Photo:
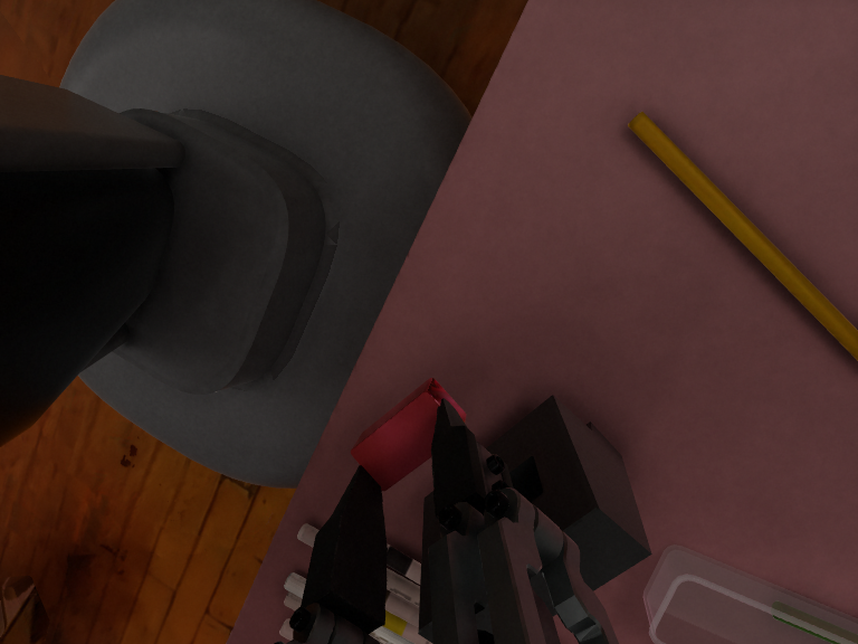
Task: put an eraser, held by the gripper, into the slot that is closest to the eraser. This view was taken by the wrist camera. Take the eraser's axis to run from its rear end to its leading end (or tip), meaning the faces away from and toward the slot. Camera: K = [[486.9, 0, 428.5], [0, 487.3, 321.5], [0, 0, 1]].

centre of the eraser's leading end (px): (426, 454)
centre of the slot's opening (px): (493, 505)
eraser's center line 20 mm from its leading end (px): (390, 414)
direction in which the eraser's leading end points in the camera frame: [0.66, 0.75, 0.07]
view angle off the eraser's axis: 75°
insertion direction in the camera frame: [0.72, 0.64, 0.25]
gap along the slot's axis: 34.2 mm
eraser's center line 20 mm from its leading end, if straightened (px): (386, 422)
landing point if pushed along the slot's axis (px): (489, 504)
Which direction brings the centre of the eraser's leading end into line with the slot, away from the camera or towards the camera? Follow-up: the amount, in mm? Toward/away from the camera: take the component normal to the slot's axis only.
towards, 3.0 mm
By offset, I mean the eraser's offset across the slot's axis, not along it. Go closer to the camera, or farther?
Closer.
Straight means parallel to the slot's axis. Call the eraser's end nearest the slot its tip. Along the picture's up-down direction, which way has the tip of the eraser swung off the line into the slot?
Downward
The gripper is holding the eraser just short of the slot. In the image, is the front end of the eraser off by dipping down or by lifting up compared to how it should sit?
down
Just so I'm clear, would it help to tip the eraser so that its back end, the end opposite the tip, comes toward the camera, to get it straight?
Yes
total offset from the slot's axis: 3.1 mm
